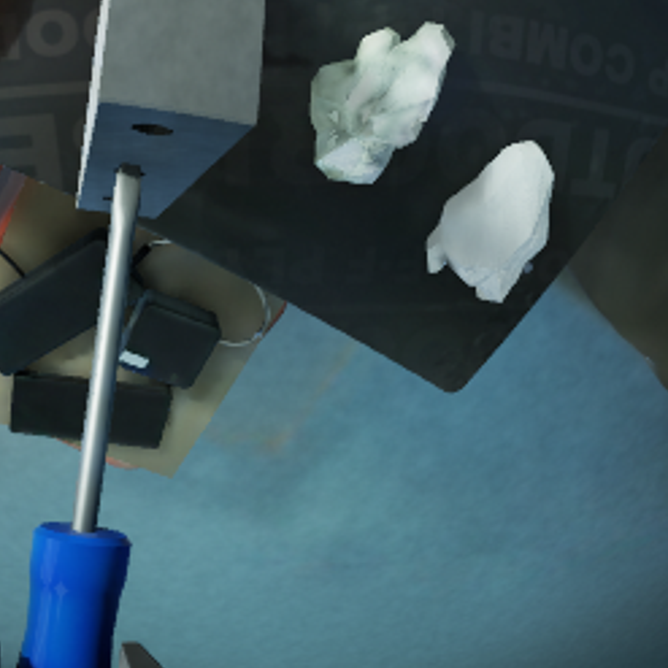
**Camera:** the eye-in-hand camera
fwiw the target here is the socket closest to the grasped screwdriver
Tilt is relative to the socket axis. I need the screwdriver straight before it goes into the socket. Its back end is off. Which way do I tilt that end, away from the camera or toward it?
Away from the camera.
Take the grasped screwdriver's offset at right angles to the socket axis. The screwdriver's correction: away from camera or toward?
Away from the camera.
